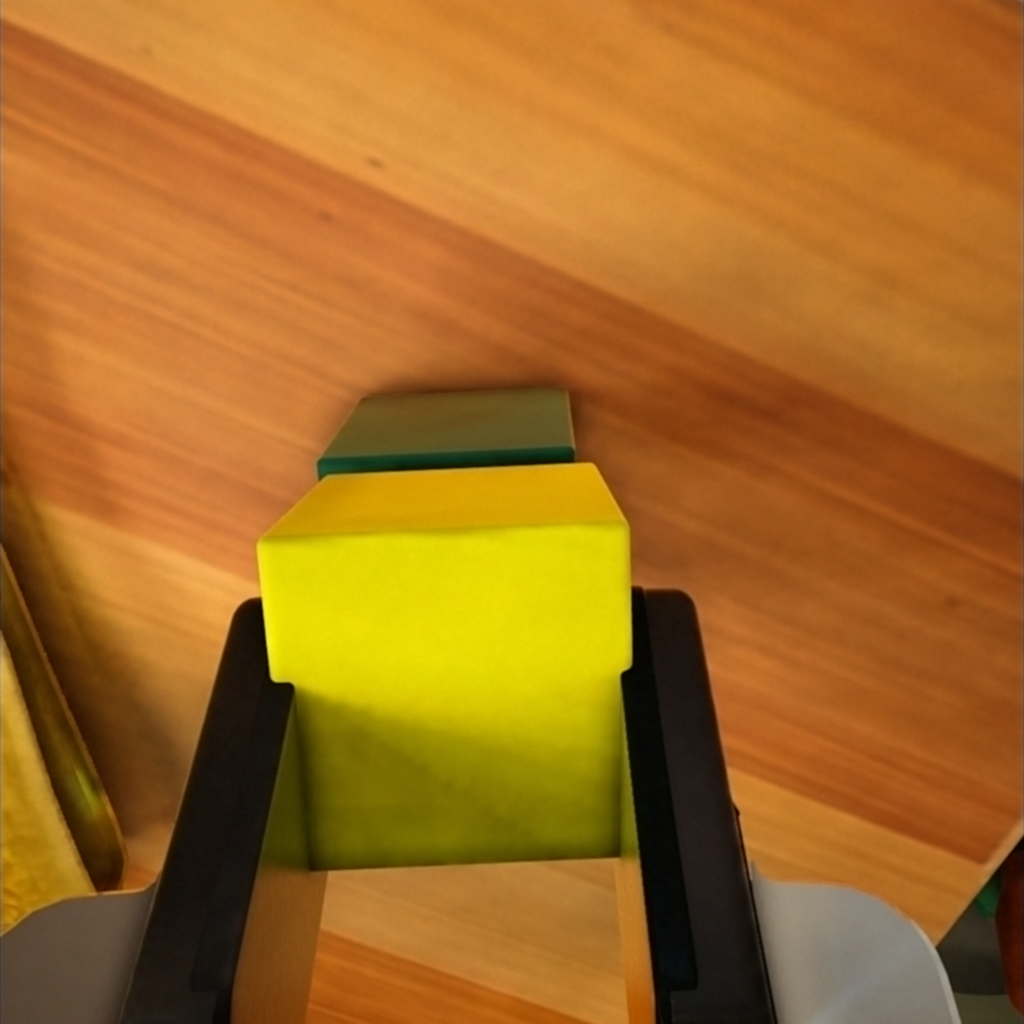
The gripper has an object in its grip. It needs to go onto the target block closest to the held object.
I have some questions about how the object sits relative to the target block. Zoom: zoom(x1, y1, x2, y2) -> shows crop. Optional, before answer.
zoom(290, 360, 870, 940)
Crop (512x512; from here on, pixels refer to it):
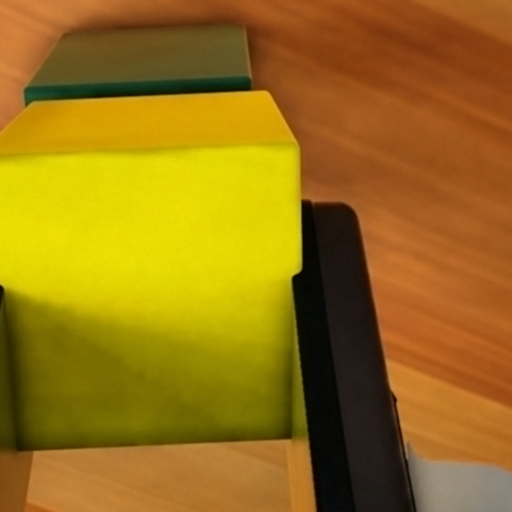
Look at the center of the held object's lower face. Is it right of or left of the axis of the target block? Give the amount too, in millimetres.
1.9 mm right
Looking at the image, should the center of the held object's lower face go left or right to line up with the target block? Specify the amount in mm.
1.9 mm left
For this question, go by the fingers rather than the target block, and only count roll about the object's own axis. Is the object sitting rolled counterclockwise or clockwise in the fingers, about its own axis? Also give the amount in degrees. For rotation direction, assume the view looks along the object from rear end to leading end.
1° counterclockwise
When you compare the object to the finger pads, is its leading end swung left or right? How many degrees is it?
1° left
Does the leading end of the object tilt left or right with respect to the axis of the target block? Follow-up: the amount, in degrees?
0°
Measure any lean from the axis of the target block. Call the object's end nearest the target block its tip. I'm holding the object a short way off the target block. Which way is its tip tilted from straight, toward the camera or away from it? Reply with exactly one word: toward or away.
away
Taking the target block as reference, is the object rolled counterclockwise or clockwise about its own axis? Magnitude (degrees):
0°
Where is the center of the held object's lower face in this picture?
[156, 210]
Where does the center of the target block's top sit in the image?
[144, 188]
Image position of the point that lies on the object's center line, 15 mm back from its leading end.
[151, 251]
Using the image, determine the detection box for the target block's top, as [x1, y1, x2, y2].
[20, 77, 259, 289]
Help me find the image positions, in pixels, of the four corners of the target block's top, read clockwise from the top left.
[20, 87], [253, 77], [259, 282], [47, 289]
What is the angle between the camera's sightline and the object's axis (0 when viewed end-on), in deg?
17
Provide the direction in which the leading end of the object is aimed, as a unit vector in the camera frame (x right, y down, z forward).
[-0.01, -0.21, 0.98]
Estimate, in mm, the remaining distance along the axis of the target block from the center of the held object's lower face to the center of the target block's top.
6.0 mm
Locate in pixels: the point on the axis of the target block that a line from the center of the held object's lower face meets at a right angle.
[141, 208]
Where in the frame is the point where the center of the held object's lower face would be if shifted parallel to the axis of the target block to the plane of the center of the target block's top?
[159, 190]
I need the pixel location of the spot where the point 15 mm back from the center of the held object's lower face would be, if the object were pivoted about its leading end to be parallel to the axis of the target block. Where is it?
[147, 271]
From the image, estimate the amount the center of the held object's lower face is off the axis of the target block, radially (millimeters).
2.0
